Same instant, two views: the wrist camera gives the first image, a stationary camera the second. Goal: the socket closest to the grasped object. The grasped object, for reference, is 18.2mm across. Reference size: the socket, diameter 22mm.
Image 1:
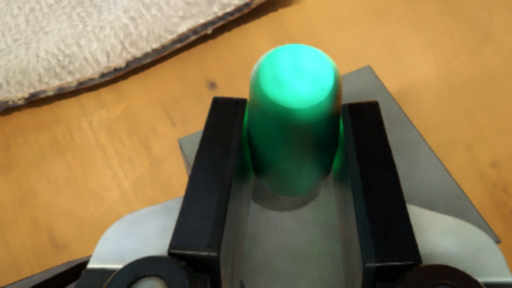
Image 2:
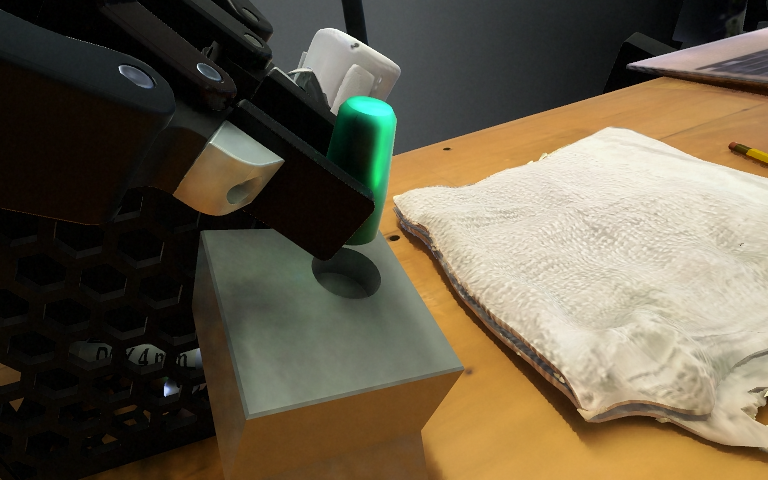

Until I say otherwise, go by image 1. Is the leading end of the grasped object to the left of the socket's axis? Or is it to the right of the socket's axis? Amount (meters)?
0.0017 m right

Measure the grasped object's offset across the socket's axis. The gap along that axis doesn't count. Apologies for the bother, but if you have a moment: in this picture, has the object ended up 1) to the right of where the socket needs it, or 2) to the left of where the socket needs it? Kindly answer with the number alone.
1

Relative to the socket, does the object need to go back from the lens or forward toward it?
Back from the lens, 4.7 mm.

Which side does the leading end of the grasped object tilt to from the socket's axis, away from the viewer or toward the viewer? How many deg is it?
6° away

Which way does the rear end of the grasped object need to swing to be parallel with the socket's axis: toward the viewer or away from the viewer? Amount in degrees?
6° away
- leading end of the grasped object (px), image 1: (291, 157)
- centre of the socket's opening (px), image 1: (282, 171)
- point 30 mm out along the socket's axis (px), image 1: (291, 105)
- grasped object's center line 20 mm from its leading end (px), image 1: (298, 115)
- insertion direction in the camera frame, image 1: [-0.01, 0.49, 0.87]
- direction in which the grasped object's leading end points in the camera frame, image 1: [0.01, 0.40, 0.92]
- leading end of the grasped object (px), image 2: (346, 225)
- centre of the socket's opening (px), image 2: (346, 271)
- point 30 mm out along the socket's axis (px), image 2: (377, 190)
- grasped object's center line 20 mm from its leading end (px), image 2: (360, 161)
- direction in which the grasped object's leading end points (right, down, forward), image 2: [-0.22, 0.78, 0.58]
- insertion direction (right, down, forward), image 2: [-0.32, 0.75, 0.58]
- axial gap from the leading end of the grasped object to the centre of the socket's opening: 0.0173 m
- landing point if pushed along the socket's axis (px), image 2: (330, 269)
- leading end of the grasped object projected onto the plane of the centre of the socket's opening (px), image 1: (286, 189)
